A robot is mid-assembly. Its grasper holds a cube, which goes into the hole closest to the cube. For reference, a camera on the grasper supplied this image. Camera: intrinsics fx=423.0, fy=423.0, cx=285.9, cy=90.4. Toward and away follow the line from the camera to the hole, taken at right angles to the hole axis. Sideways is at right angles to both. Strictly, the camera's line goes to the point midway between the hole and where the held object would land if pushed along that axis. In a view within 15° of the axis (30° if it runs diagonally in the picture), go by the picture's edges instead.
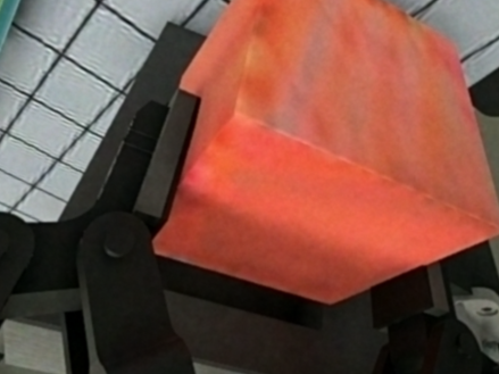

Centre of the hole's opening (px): [237, 203]
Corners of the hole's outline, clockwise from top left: [167, 102], [327, 159], [326, 332], [94, 271]
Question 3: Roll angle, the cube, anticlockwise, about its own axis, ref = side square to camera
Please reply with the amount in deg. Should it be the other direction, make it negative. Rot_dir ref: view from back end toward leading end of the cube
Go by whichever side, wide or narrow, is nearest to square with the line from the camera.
31
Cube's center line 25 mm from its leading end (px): [285, 148]
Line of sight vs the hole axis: 35°
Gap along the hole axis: 10.8 mm
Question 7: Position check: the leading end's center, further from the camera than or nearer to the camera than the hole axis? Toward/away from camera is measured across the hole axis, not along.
Further
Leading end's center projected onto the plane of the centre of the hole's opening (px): [241, 197]
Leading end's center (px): [251, 182]
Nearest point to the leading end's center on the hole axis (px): [247, 188]
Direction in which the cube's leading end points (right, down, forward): [-0.51, 0.58, 0.64]
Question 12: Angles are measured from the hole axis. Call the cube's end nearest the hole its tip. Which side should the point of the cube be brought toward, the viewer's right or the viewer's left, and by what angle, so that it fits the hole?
The viewer's right, 8°
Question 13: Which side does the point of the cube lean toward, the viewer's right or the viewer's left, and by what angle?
The viewer's left, 8°
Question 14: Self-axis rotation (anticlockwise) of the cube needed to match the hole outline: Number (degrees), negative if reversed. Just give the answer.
-2
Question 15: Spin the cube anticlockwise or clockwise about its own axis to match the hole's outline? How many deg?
2° clockwise
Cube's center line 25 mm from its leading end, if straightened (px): [277, 141]
